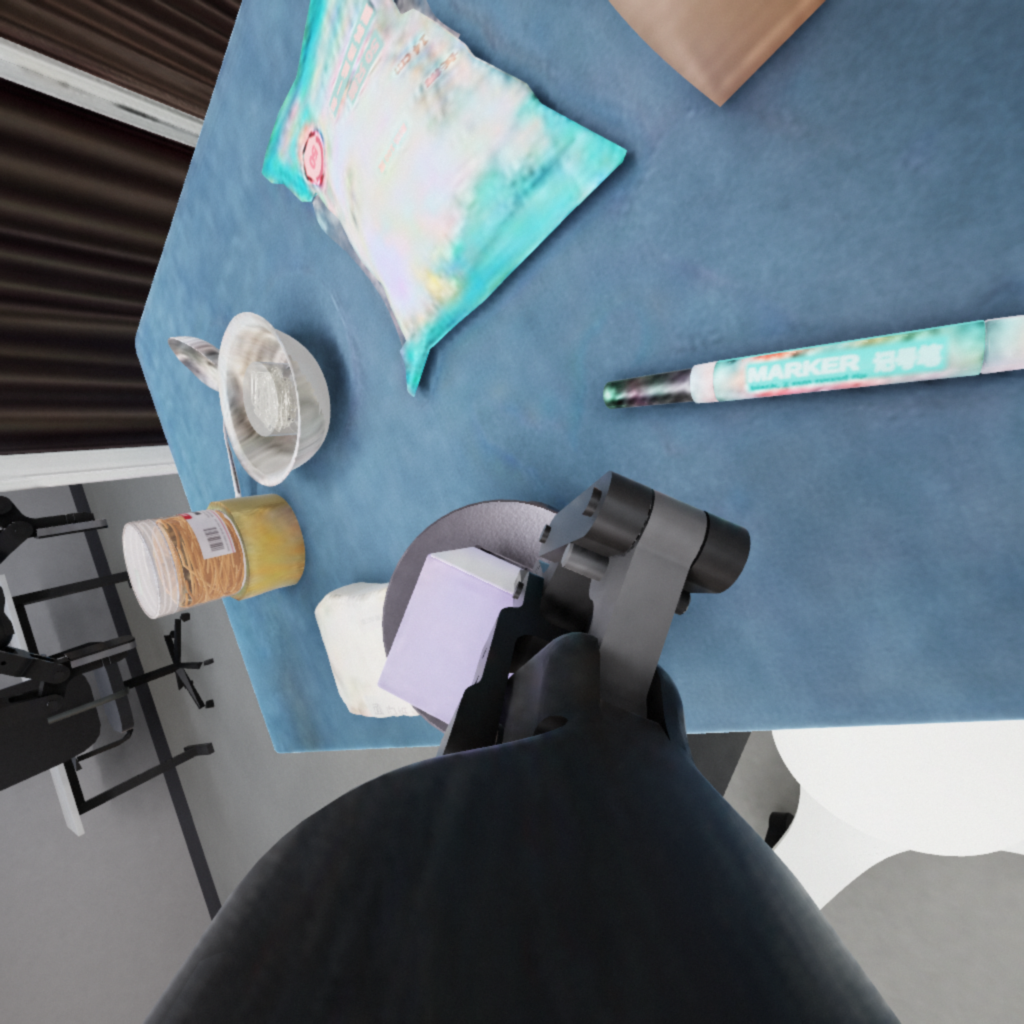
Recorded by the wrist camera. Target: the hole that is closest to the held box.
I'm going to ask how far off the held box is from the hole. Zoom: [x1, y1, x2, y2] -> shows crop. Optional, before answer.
[300, 450, 610, 760]
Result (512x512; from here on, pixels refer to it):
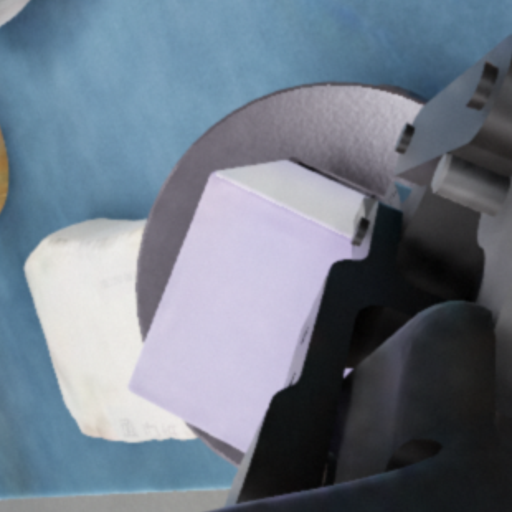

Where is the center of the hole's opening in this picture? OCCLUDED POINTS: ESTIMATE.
[334, 279]

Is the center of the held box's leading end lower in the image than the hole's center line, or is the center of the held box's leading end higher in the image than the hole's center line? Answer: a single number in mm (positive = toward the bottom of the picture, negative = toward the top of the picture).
0.6

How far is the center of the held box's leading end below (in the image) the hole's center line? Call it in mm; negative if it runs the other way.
0.6

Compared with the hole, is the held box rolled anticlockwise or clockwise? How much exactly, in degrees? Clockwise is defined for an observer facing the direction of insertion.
0°

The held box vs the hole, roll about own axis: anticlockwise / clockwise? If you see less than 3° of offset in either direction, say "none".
none

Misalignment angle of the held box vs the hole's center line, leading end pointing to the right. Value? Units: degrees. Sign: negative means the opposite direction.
11

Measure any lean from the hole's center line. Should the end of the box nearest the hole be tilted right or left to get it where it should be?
left

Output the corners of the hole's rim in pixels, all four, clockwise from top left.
[290, 154], [458, 229], [381, 411], [210, 329]

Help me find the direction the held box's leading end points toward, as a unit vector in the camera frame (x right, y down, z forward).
[0.23, 0.02, 0.97]

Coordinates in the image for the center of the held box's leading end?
[331, 284]

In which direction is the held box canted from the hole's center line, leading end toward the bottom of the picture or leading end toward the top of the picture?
up

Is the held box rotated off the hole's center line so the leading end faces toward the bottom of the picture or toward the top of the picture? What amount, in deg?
up, 8°

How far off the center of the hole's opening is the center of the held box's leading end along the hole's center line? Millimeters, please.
Hard to tell from nearly end-on: probably 4 to 28 mm. A side view would settle it.

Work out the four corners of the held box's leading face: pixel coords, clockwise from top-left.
[285, 158], [455, 236], [379, 414], [215, 328]

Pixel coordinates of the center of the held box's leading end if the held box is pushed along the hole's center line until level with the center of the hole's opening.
[333, 281]
